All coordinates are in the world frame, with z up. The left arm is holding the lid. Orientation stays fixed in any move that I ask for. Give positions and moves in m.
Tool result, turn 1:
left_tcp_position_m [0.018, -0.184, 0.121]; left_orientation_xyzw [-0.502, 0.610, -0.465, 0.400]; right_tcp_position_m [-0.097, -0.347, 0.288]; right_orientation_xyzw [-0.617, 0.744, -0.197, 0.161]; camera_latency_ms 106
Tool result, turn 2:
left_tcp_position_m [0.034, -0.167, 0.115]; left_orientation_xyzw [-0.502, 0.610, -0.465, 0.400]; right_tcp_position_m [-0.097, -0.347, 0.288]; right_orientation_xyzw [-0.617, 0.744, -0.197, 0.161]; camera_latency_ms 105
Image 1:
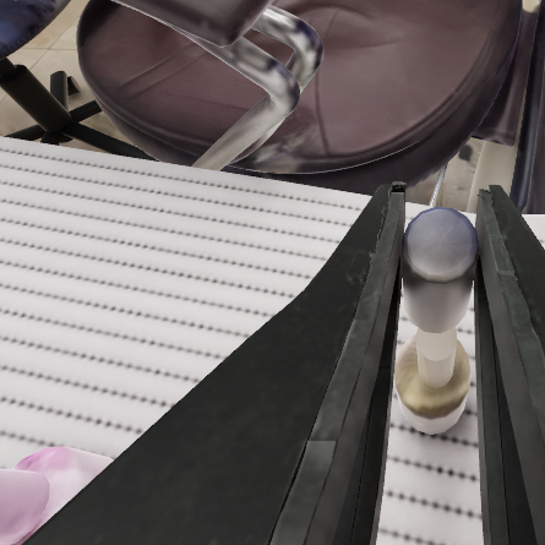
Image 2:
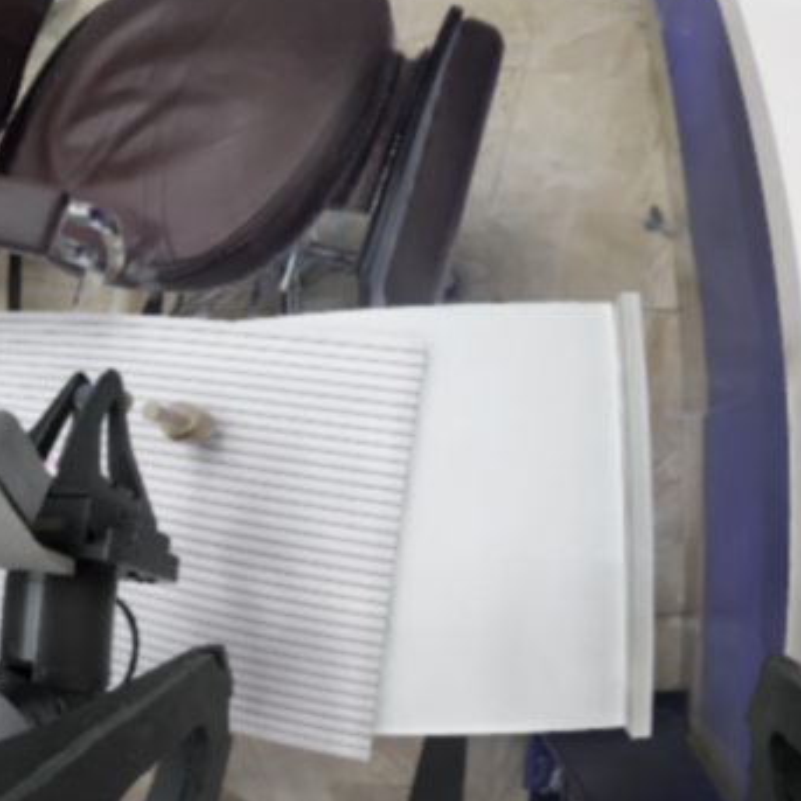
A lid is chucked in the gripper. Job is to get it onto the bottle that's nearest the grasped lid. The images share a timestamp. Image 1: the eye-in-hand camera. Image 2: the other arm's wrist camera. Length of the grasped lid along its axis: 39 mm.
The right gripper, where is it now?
[-0.097, -0.347, 0.288]
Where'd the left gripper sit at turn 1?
[0.018, -0.184, 0.121]
